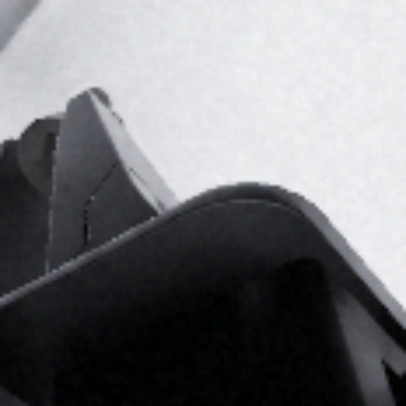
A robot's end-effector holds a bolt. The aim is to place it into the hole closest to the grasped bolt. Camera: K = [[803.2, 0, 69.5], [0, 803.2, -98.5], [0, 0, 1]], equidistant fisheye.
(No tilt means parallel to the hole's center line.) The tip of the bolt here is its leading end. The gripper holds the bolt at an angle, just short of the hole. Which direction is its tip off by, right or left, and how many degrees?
Right, 14 degrees
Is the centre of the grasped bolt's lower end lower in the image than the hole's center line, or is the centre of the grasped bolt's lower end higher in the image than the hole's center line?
Lower
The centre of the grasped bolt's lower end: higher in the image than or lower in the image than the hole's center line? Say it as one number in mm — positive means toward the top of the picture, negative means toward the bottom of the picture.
-5
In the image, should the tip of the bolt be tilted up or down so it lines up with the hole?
down
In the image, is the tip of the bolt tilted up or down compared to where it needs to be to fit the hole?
up
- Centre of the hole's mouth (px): [89, 106]
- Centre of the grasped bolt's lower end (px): [106, 130]
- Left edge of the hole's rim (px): [67, 106]
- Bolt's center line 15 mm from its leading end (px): [79, 143]
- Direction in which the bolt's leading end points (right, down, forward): [0.35, 0.12, 0.93]
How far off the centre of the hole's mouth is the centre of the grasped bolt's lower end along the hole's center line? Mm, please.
Can't tell exactly from nearly end-on: about 10 to 28 mm. A side view would help.
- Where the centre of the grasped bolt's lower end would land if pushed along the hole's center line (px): [110, 129]
